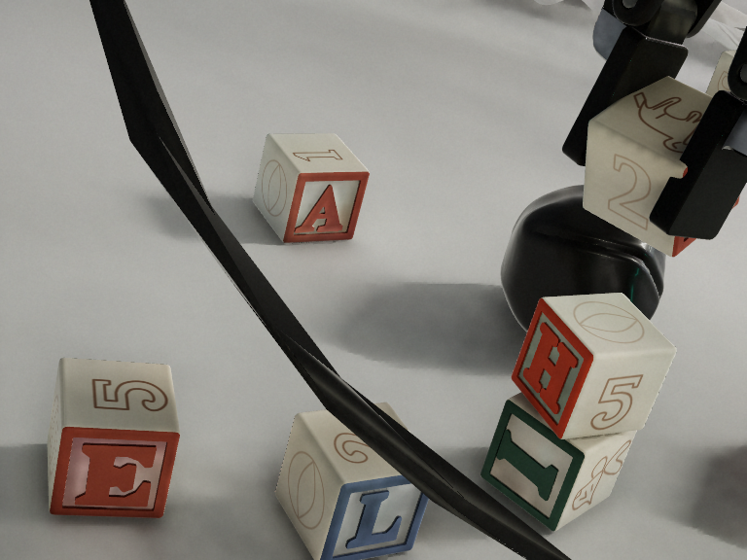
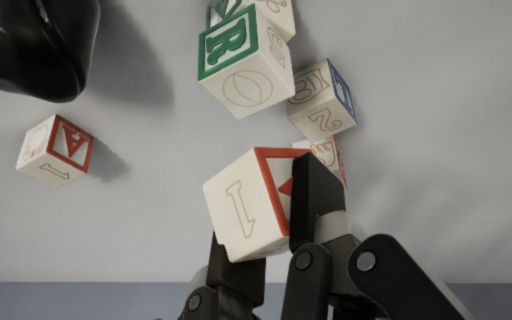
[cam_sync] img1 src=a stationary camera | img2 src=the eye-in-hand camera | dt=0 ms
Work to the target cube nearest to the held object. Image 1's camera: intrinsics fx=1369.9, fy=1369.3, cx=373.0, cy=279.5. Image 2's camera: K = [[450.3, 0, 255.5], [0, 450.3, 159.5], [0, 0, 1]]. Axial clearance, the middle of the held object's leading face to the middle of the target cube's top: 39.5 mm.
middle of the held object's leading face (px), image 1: (660, 206)
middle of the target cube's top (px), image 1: (608, 321)
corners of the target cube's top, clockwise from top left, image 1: (538, 295), (622, 290), (680, 348), (593, 356)
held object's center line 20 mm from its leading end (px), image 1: (666, 149)
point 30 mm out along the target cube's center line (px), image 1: (643, 233)
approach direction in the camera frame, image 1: [-0.23, 0.83, 0.50]
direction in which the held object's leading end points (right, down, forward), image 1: [0.07, 0.72, 0.69]
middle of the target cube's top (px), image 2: (247, 89)
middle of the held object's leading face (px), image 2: (256, 166)
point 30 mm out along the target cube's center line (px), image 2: (250, 147)
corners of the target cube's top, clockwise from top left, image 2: (195, 81), (258, 49), (297, 96), (238, 122)
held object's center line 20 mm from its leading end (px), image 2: (273, 218)
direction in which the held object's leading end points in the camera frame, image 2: [-0.30, -0.90, 0.32]
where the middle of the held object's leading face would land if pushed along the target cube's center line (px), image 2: (251, 86)
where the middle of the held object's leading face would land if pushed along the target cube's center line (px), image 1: (613, 325)
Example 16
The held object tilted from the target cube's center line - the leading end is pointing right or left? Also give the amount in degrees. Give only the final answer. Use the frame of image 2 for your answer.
14° left
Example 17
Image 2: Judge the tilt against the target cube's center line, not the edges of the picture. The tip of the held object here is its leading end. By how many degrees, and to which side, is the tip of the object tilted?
14° to the left
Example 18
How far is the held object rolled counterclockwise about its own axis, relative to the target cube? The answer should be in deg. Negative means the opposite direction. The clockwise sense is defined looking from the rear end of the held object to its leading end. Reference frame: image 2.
20
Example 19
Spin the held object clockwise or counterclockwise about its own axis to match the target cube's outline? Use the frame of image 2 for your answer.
clockwise
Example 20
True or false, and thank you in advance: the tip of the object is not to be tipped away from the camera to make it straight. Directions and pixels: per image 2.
False
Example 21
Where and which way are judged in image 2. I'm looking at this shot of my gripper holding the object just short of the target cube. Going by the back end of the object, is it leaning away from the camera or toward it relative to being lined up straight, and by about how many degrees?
Away from the camera, 16°
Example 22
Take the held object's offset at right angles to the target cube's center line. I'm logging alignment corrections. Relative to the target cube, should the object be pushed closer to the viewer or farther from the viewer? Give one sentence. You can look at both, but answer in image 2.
It should be pushed farther from the viewer.
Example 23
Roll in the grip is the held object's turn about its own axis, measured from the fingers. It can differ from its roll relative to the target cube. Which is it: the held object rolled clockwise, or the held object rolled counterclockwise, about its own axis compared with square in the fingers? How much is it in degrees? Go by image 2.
11° counterclockwise
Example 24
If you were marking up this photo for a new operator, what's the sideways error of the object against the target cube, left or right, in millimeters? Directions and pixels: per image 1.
Right, 1.5 mm
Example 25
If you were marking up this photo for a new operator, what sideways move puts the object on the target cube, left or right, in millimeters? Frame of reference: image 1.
Left, 1.5 mm
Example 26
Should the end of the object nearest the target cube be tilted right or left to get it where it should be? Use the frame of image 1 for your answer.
left
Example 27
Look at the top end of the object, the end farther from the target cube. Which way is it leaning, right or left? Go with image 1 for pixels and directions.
Left
